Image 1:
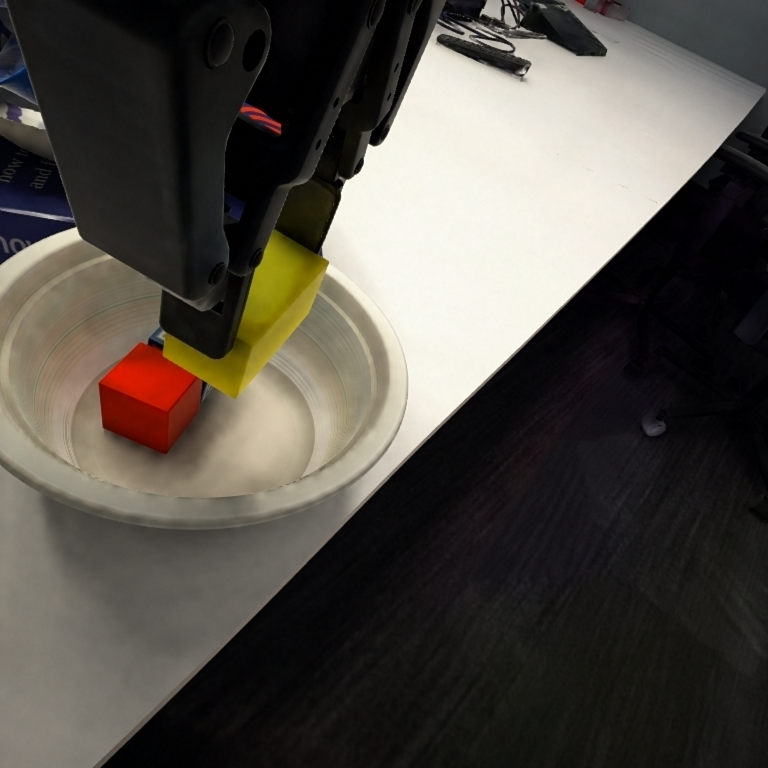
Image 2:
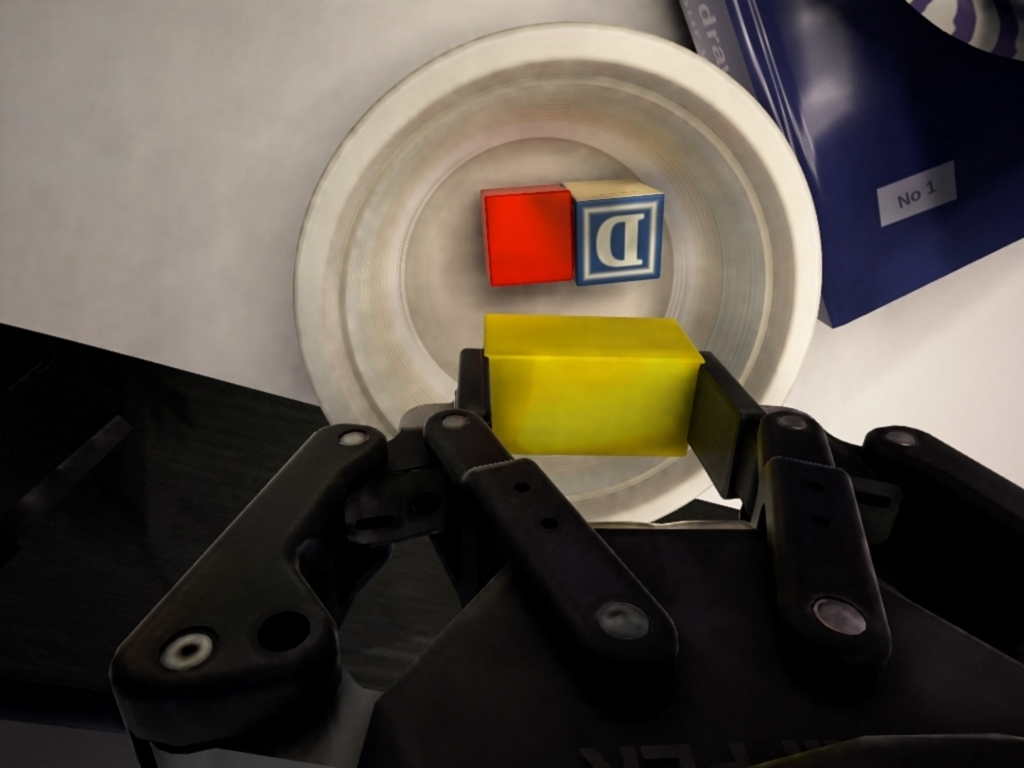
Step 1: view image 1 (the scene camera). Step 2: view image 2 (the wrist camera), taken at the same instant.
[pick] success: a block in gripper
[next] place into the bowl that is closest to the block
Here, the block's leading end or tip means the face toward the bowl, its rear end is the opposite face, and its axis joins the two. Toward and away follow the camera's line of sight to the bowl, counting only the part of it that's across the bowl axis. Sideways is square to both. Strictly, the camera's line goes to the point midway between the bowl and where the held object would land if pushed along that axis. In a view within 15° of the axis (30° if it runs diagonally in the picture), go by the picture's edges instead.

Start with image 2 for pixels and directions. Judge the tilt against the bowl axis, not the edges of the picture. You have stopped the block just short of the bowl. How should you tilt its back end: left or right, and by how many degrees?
Right, 6.3°

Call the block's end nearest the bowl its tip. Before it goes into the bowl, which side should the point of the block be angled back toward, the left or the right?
It should be angled back toward the left.

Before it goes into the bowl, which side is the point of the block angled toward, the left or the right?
It's angled toward the right.

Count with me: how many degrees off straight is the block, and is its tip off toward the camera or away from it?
3.2 degrees, toward the camera.

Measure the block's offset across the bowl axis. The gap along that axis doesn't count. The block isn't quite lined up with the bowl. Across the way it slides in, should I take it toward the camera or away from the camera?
toward
